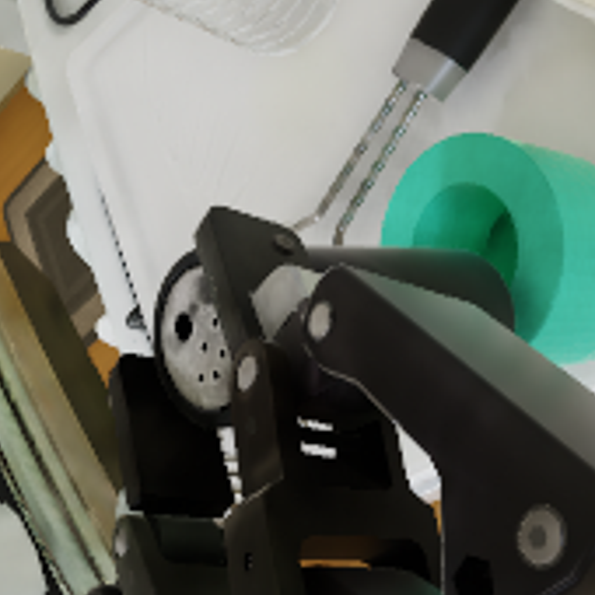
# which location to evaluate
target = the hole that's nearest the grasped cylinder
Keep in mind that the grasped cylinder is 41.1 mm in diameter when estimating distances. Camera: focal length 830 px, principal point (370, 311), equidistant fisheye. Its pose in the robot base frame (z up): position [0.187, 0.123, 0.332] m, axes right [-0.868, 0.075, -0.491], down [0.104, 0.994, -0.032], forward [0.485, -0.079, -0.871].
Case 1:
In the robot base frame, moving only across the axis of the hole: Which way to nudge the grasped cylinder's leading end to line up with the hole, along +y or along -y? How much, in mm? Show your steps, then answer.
Move down in the image ≈ -19.4 mm, along [0.15, 0.99, -0.05]
Move farther from the camera ≈ 4.2 mm, along [0.94, -0.15, -0.30]
y: -19.4 × 0.99 + 4.2 × -0.15 = -19.8 mm
Answer: 19.8 mm -y
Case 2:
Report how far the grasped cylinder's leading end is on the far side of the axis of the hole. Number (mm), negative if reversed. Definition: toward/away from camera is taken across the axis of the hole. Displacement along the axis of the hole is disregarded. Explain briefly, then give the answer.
Leading end at (456, 319), hole at (461, 252)
Gap along the axis ≈ 6.1 mm
Pushed straight in, it lands at (470, 319)
Its miss has a component of 10.7 px closer to the camera
Scale that way ≈ 2.58 px/mm
Offset = 10.7 / 2.58 = 4.1 mm
Answer: -4.1
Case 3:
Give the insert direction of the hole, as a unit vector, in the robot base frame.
[-0.30, 0.00, -0.95]
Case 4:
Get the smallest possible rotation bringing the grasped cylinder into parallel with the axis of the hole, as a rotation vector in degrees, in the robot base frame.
[3, 7, -1]
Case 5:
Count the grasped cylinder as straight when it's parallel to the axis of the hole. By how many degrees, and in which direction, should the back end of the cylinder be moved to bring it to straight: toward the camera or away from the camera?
8°, away from the camera
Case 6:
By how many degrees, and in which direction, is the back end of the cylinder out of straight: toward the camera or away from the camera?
8°, toward the camera
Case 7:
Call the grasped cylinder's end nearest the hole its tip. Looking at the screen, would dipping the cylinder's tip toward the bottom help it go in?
Yes
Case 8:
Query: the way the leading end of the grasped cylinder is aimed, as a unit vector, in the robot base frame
[-0.18, -0.05, -0.98]
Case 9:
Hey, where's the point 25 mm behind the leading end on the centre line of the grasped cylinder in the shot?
(403, 323)
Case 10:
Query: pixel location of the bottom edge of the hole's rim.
(459, 323)
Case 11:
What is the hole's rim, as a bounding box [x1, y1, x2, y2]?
[410, 182, 517, 323]
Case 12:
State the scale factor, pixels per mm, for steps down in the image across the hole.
3.4
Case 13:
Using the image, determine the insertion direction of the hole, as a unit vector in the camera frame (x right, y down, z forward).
[0.73, 0.00, 0.68]
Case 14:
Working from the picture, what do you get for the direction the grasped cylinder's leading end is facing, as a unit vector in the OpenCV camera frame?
[0.63, -0.04, 0.77]
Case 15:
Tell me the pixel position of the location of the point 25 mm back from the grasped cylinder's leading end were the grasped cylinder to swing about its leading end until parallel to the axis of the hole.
(394, 319)
